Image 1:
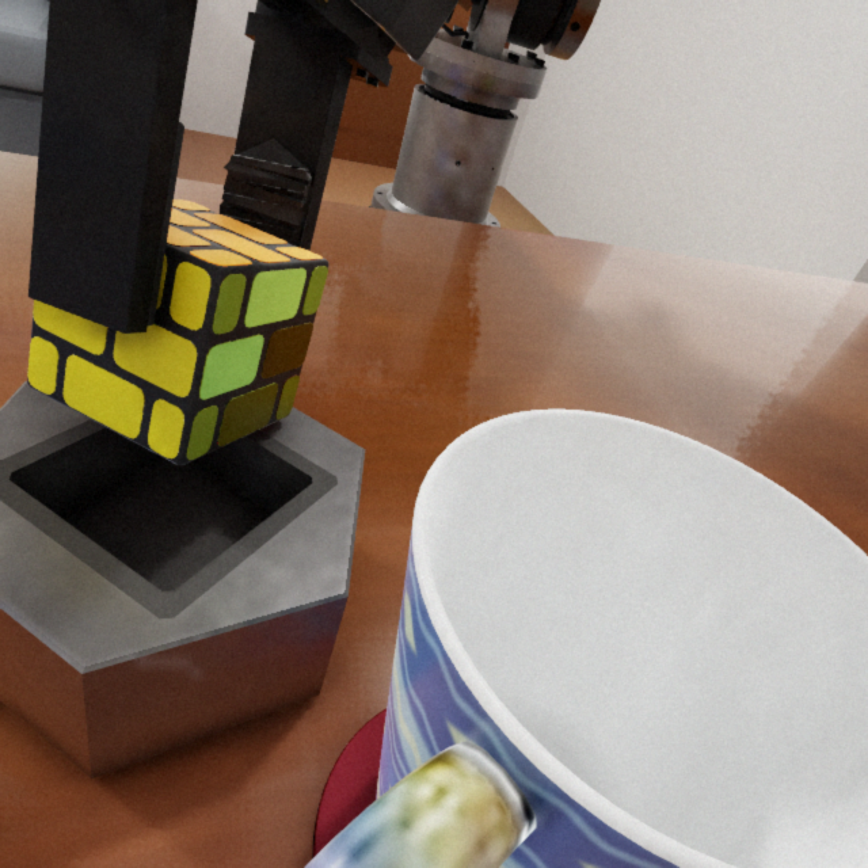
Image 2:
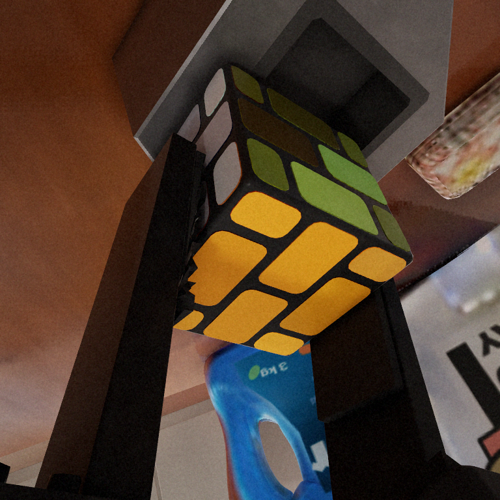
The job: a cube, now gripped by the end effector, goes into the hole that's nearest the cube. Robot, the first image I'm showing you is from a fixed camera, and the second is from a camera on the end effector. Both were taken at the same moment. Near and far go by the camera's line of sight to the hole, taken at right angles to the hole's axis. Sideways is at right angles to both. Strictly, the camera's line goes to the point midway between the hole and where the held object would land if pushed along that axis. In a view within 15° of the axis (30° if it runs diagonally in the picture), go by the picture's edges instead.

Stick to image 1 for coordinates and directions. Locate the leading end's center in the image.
(169, 403)
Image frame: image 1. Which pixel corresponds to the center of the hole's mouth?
(172, 478)
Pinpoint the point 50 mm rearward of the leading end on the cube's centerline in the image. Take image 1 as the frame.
(199, 238)
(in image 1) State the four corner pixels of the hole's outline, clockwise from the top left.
(4, 476), (176, 393), (316, 480), (167, 595)
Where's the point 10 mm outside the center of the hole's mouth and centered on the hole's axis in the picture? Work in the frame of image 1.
(173, 450)
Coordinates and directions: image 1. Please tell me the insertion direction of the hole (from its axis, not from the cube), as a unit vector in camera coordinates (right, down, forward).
[-0.26, 0.77, 0.58]
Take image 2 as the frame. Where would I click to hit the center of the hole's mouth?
(310, 129)
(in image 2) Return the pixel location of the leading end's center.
(247, 166)
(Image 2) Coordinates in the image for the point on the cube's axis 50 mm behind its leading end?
(272, 282)
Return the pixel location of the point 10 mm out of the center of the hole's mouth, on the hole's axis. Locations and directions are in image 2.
(321, 148)
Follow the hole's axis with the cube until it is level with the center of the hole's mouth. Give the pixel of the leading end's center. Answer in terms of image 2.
(241, 152)
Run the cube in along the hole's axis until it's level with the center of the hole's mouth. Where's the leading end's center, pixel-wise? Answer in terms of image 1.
(169, 421)
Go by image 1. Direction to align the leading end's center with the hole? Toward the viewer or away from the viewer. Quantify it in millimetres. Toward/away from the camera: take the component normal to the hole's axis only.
toward, 25.3 mm
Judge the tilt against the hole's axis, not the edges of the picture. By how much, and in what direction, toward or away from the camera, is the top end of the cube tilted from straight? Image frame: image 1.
10.7° away from the camera
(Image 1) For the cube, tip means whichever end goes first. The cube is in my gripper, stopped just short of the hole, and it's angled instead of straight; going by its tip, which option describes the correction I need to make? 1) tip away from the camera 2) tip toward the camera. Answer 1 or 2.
1
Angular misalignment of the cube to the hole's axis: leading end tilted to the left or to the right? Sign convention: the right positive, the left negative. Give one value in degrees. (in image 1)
-7.0
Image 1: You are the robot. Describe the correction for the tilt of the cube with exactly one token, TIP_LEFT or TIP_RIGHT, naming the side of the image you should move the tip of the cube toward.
TIP_RIGHT
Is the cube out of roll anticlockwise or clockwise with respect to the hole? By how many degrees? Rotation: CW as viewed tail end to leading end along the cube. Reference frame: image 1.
anticlockwise, 4.7 degrees
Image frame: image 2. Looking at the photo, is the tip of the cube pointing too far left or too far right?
It's pointing too far right.
